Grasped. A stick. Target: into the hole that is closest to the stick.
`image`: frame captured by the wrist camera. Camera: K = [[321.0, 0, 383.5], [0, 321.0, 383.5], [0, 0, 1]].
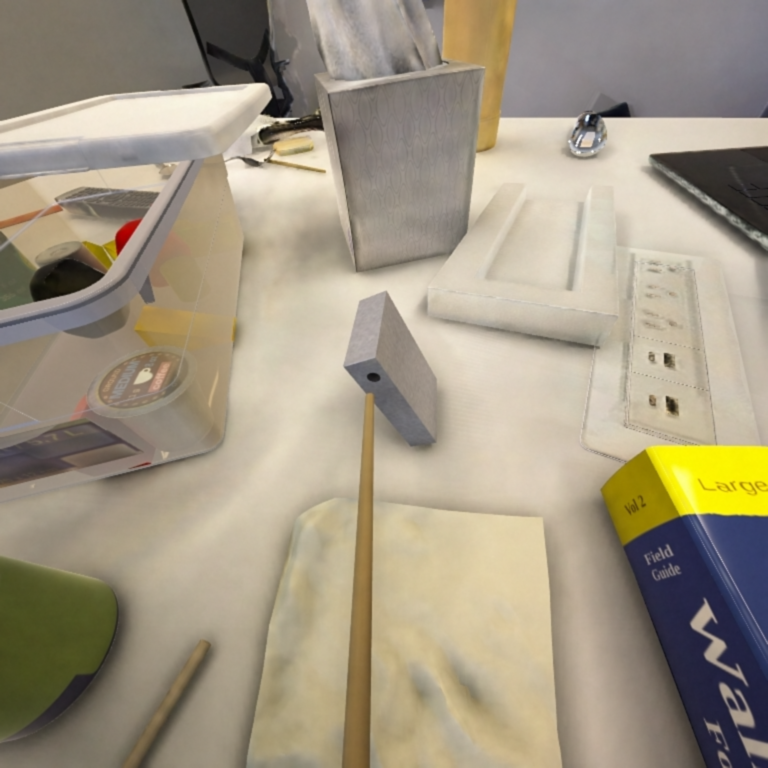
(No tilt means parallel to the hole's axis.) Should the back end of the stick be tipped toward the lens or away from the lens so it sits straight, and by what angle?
Away from the lens, 10°
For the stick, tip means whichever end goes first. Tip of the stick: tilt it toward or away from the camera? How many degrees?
Toward, 10°
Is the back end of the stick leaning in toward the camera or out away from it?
toward
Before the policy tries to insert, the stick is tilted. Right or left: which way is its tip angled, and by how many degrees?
Left, 5 degrees
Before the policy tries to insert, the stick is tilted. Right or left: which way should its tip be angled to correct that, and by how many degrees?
Right, 5 degrees
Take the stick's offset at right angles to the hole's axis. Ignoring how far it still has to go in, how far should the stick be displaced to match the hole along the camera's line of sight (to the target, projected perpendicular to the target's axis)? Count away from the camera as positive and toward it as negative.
-3.3 mm
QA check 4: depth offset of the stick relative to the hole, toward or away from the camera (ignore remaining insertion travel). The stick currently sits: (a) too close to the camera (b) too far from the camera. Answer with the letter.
b
